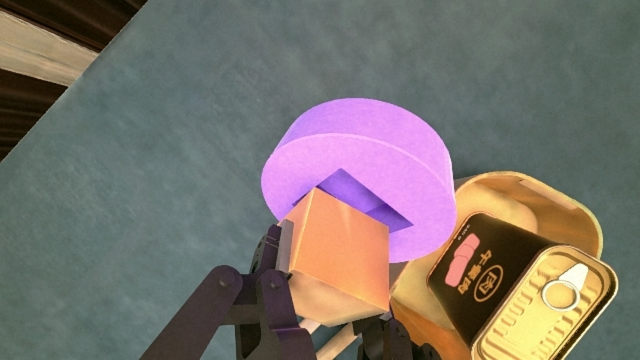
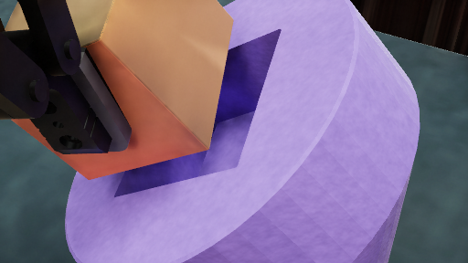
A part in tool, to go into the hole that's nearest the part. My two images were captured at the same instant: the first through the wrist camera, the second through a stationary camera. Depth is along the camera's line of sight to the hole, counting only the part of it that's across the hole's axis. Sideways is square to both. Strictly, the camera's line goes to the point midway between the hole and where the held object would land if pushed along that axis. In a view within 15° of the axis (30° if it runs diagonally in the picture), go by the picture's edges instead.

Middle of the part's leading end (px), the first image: [329, 225]
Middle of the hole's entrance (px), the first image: [348, 214]
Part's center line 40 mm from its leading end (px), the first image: [320, 288]
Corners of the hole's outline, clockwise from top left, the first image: [291, 204], [341, 167], [414, 224], [353, 247]
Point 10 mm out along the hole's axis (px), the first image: [344, 227]
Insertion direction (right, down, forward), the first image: [0.29, -0.69, 0.66]
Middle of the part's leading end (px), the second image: [162, 100]
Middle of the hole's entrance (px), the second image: [197, 114]
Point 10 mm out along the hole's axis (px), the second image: [177, 94]
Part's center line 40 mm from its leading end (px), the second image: [78, 24]
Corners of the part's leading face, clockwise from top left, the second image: [124, 61], [235, 18], [210, 149], [87, 183]
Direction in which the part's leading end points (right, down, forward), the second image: [0.56, 0.54, 0.62]
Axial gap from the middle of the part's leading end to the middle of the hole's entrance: 7 mm
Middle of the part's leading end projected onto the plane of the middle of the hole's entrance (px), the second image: [176, 114]
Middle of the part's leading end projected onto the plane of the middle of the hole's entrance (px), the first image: [332, 216]
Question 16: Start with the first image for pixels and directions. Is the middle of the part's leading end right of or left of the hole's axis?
Left
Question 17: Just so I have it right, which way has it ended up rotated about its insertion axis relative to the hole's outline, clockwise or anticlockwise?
Anticlockwise
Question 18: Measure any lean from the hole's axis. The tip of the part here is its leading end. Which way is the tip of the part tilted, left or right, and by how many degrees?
Left, 8 degrees
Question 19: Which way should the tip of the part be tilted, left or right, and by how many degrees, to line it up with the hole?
Right, 8 degrees
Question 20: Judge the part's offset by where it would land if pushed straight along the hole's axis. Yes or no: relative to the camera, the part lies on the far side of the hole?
Yes
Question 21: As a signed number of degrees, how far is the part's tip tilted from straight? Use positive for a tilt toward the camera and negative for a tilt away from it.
-2°
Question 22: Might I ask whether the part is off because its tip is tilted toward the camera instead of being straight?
No
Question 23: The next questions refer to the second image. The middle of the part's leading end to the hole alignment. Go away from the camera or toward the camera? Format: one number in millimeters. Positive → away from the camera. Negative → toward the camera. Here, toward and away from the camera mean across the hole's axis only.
-11
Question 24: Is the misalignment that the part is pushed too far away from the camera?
Yes
